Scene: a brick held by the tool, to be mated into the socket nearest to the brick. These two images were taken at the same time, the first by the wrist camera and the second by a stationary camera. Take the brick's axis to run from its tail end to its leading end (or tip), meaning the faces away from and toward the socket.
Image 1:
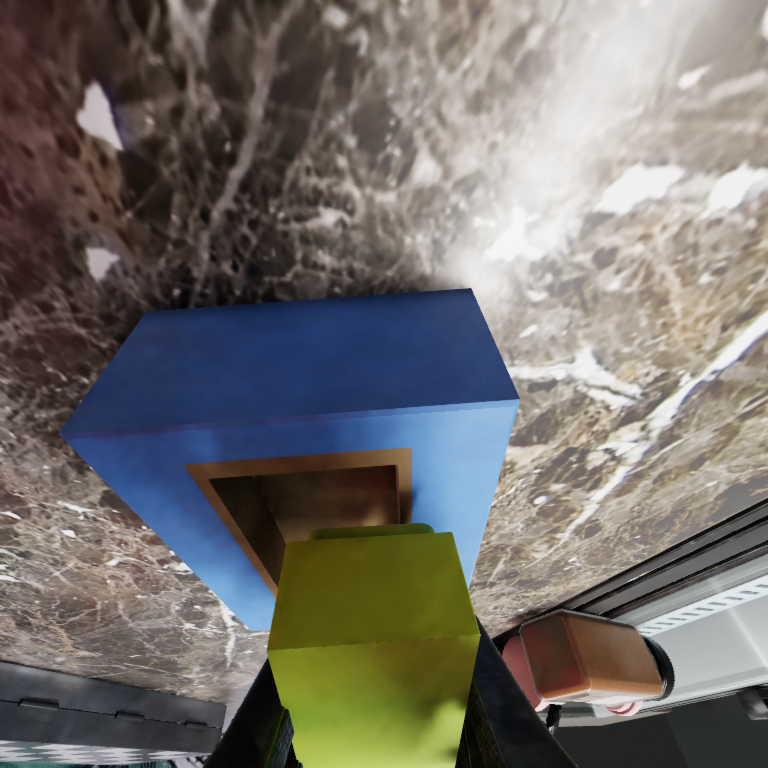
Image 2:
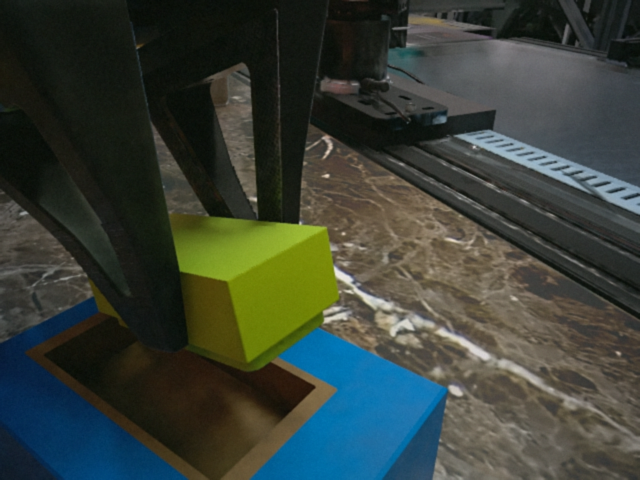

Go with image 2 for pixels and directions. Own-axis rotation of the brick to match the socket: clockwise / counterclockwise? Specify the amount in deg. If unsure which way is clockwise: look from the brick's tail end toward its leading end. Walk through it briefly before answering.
Across its leading end, its midline runs from (174, 346) to (251, 300)
Matched to the socket, that would run from (176, 347) to (249, 300)
So it's rolled about 3° clockwise
=> counterclockwise, 3 degrees
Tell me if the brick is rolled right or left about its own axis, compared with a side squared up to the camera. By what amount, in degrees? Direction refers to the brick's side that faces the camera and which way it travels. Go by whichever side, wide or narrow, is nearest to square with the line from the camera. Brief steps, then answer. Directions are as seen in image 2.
Across its leading end, its midline runs from (174, 346) to (251, 300)
Square to the camera, that would run from (165, 336) to (263, 308)
So it's rolled about 33° right
=> right, 33 degrees
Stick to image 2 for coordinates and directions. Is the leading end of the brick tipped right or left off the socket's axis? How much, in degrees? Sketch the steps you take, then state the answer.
Leading end at (215, 322)
20 mm back along its center line: (197, 252)
If it were straight, that would be at (209, 257)
The difference has a component of 11.0 px left
At about 4.07 px/mm, that's 11.0 / 4.07 = 2.7 mm
Its tail end leans asin(2.7 / 20) = 8° that way, so its leading end points right
=> right, 8 degrees
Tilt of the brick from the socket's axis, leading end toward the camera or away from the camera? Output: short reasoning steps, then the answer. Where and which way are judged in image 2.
If it were straight, the brick would be seen about 53° from end-on
It's seen about 65° from end-on
Its tail end leans 65 - 53 = 12° away from the camera, so its leading end points toward the camera
=> toward
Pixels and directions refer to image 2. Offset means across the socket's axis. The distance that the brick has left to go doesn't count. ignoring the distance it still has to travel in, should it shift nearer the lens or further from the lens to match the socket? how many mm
nearer the lens, 1.4 mm
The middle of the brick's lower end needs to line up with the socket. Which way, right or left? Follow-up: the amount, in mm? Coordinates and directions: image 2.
left, 11.8 mm
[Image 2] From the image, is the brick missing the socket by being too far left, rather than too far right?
No
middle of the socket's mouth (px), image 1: (329, 549)
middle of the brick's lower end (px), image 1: (373, 611)
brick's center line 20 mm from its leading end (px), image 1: (377, 713)
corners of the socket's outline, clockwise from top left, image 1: (207, 478), (398, 464), (403, 592), (286, 601)
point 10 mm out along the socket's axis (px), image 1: (327, 592)
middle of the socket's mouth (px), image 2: (175, 370)
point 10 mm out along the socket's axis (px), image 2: (171, 341)
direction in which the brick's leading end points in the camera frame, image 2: [0.17, 0.93, 0.32]
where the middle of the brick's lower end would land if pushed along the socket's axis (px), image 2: (218, 359)
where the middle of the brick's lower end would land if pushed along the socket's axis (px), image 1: (371, 556)
